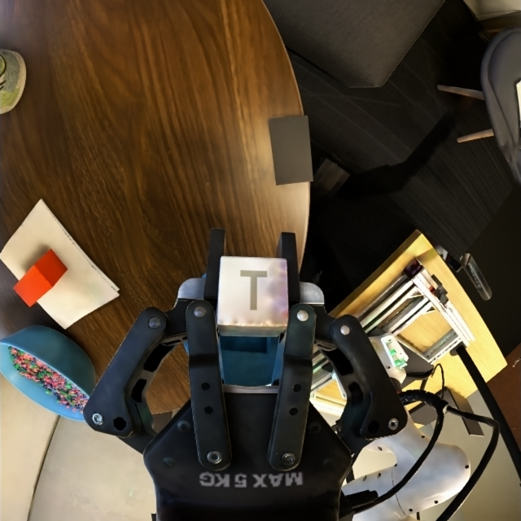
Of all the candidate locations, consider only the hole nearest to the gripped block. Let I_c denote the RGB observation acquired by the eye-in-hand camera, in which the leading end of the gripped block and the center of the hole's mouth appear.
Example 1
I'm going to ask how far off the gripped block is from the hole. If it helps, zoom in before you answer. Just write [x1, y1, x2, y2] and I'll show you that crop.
[170, 260, 310, 400]
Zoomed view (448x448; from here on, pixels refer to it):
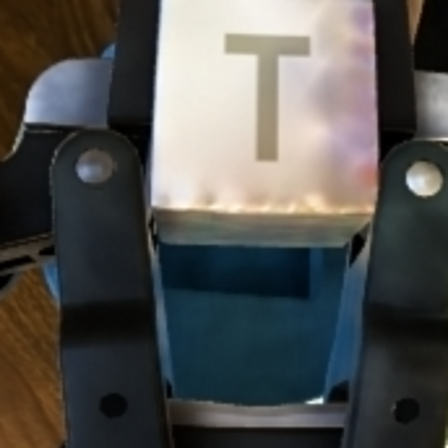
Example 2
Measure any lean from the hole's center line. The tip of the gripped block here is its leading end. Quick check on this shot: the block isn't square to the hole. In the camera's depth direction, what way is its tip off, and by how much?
Away from the camera, 10°
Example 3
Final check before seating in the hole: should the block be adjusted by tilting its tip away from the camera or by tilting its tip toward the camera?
It should be adjusted by tilting its tip 10° toward the camera.
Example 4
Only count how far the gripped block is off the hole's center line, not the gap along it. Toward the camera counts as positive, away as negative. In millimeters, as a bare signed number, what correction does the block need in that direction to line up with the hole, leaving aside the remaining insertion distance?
2
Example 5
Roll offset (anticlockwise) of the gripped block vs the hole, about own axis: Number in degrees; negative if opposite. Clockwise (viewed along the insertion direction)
3
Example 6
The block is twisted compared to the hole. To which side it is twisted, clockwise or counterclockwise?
Counterclockwise
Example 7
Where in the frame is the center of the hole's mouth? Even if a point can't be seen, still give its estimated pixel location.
[239, 210]
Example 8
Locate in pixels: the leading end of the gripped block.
[254, 153]
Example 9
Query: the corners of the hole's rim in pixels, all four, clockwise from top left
[164, 125], [323, 139], [321, 299], [147, 286]
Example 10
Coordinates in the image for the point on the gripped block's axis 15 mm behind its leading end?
[258, 128]
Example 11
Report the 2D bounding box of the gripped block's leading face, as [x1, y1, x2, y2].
[159, 61, 345, 248]
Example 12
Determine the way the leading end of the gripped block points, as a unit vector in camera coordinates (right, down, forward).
[-0.08, 0.41, 0.91]
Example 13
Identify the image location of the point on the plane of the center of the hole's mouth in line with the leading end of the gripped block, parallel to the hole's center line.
[242, 199]
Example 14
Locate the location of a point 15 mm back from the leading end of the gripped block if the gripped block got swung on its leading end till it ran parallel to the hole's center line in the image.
[264, 112]
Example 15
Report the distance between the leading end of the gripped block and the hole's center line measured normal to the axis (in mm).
2
